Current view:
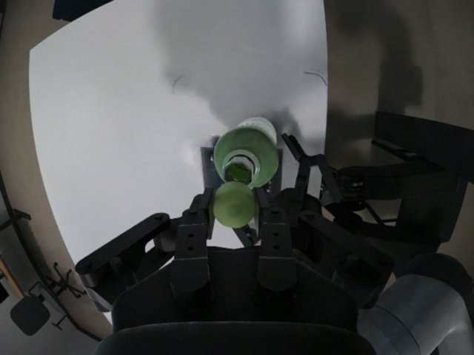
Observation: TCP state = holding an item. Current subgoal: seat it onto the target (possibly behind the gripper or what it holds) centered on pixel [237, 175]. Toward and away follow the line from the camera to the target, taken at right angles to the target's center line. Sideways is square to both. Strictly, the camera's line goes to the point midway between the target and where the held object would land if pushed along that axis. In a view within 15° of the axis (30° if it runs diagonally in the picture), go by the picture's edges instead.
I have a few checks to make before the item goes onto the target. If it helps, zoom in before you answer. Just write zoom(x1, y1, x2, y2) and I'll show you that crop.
zoom(180, 130, 290, 240)
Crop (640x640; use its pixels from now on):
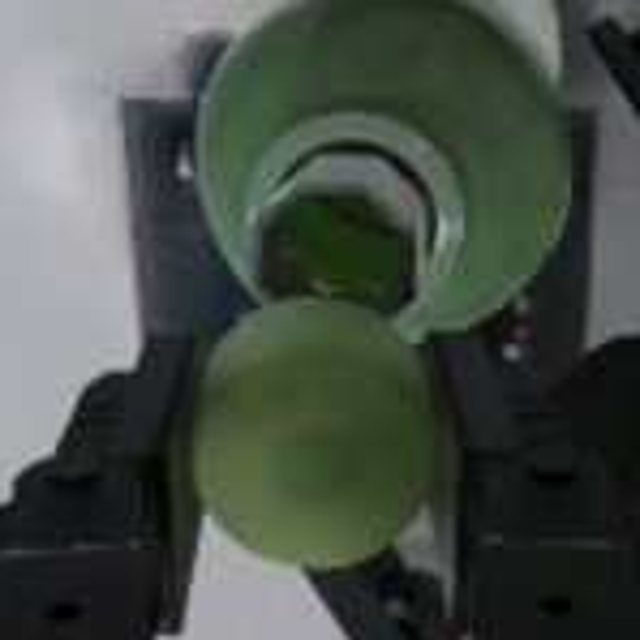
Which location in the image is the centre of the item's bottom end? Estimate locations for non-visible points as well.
(314,405)
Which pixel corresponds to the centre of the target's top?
(333,263)
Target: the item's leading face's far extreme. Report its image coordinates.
(274,499)
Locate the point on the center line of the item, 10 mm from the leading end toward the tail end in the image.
(314,437)
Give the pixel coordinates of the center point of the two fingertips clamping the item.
(315,423)
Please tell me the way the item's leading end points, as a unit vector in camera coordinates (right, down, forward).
[-0.01, -0.29, 0.96]
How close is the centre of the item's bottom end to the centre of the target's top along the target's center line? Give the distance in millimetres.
14.1 mm
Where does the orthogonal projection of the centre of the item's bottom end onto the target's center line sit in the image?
(314,300)
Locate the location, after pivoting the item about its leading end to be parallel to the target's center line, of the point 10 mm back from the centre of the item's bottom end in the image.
(300,441)
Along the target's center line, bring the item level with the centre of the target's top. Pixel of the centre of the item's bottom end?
(332,361)
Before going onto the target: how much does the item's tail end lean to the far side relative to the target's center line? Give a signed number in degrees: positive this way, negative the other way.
-6
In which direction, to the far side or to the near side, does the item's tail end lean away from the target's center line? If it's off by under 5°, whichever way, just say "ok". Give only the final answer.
Near side
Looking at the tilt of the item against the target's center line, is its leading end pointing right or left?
Left
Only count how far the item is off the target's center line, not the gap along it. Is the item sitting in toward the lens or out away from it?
out
